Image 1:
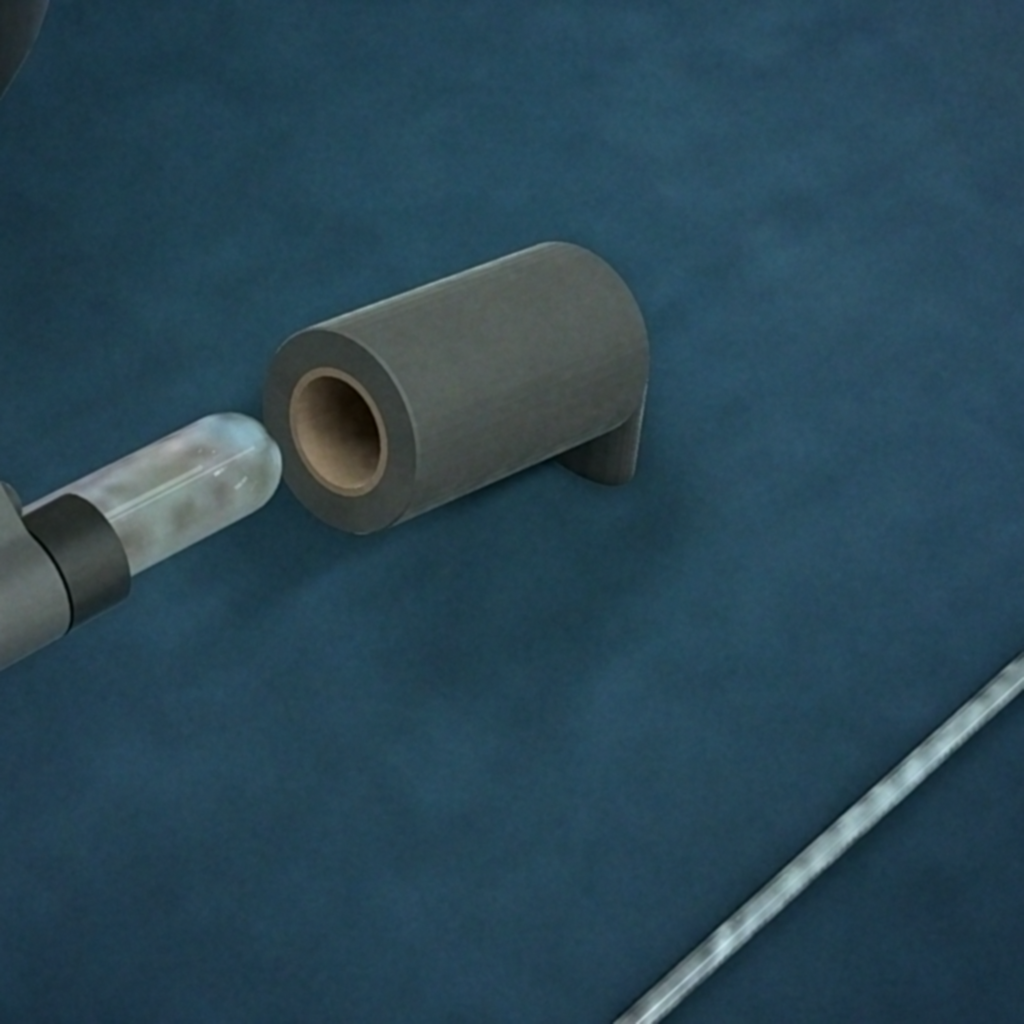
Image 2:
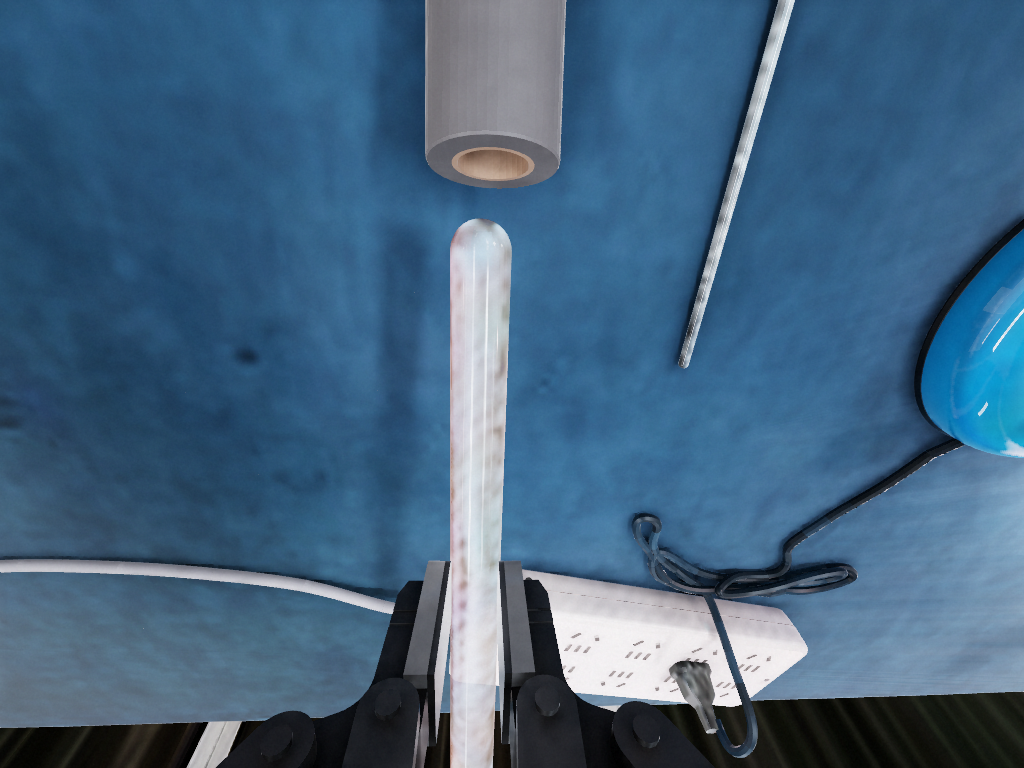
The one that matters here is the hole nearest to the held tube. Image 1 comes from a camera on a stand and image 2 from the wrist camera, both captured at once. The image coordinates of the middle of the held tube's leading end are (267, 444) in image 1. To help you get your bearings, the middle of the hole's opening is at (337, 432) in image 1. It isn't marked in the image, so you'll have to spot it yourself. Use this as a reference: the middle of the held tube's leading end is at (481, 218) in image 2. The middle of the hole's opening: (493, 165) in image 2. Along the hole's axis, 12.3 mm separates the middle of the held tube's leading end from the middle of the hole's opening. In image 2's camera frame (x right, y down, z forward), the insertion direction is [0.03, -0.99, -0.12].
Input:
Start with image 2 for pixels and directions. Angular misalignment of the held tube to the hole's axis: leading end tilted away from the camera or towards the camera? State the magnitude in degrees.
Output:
Towards, 9°
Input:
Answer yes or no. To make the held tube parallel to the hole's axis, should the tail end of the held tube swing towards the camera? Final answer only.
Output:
Yes
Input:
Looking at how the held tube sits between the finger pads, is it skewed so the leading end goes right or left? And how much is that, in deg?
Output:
0°
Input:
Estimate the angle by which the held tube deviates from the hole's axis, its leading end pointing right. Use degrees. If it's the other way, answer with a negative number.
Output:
0
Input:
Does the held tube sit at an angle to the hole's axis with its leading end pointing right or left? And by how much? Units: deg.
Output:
0°
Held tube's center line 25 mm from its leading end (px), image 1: (134, 512)
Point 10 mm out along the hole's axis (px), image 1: (290, 451)
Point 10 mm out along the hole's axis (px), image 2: (492, 209)
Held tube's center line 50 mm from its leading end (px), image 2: (478, 413)
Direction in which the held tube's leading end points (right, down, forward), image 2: [0.04, -0.96, -0.26]
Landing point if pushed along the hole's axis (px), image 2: (482, 165)
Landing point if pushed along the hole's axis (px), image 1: (326, 421)
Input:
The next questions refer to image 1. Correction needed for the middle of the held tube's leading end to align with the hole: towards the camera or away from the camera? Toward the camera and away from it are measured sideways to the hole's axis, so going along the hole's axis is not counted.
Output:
Towards
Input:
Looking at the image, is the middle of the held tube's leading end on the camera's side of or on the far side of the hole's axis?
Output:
Far side
